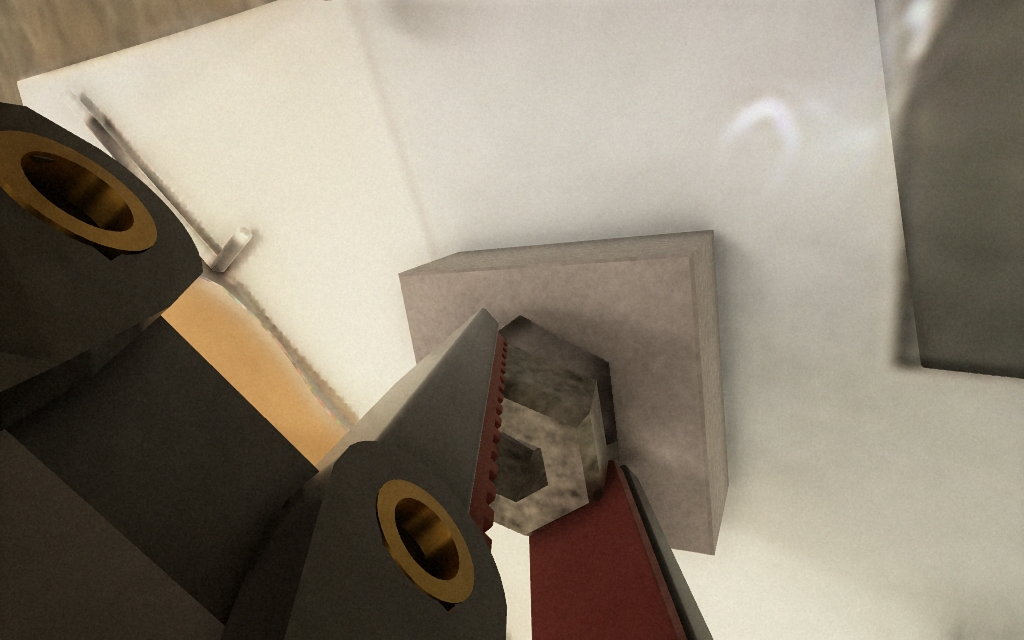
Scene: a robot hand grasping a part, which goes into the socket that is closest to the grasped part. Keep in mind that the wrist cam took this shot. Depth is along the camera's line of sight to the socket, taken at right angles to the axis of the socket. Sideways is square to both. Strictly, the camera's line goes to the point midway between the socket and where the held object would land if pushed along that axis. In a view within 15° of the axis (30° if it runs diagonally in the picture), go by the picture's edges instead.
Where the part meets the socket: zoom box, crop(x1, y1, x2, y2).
crop(390, 210, 760, 580)
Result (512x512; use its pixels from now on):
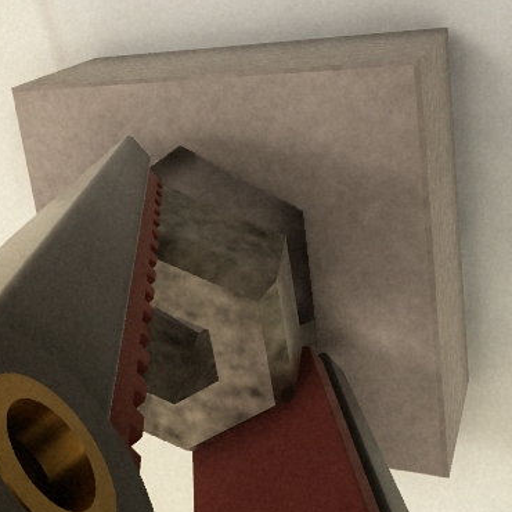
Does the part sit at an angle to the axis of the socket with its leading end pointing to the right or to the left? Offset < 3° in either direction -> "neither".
Left
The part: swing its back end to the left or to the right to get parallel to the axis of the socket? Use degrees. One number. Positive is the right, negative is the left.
-13
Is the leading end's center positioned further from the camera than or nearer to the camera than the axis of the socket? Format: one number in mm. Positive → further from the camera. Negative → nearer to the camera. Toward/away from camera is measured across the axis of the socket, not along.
-2
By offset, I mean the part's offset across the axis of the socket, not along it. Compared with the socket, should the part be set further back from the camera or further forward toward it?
Further back
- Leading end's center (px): [189, 288]
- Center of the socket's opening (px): [198, 270]
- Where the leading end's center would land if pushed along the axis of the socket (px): [211, 265]
